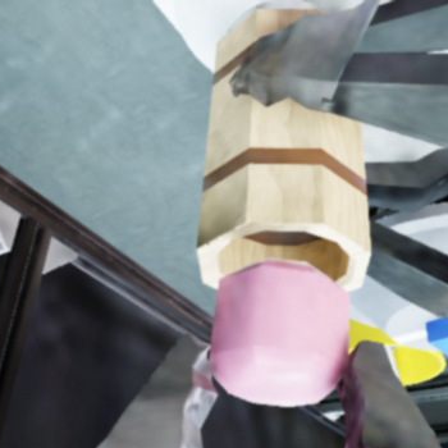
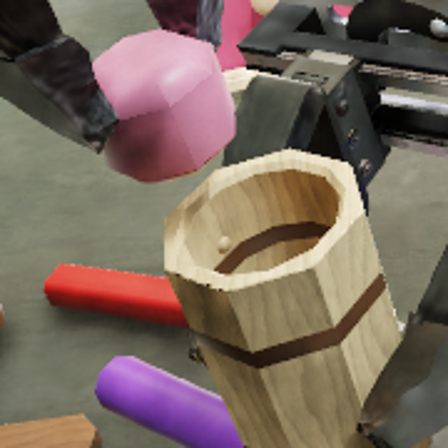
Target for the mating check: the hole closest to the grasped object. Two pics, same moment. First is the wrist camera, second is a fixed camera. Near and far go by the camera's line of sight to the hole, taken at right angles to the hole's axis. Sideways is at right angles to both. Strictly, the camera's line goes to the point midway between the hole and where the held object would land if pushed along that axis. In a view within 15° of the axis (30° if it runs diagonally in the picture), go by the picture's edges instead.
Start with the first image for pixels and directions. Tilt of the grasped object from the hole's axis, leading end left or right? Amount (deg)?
right, 3 deg
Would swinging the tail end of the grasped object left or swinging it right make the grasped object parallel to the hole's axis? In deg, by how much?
right, 3 deg
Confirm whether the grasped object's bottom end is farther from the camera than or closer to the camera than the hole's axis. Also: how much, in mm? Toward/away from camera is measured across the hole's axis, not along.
closer, 18.4 mm
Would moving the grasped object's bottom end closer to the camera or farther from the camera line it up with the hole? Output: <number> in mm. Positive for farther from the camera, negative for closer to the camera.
18.4
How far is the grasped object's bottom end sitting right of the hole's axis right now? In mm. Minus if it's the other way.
0.3
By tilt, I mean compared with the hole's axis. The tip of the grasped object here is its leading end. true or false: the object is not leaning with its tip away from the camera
true
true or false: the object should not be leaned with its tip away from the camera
false
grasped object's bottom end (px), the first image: [283, 278]
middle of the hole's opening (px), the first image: [282, 269]
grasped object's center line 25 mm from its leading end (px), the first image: [274, 393]
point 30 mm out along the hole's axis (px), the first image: [281, 384]
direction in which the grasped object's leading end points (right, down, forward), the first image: [0.10, -0.86, 0.50]
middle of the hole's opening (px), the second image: [261, 215]
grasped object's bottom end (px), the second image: [179, 151]
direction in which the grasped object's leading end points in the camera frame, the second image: [0.21, 0.78, 0.59]
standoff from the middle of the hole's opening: 12.7 mm
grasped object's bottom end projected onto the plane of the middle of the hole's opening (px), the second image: [198, 197]
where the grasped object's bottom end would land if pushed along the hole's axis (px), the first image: [283, 229]
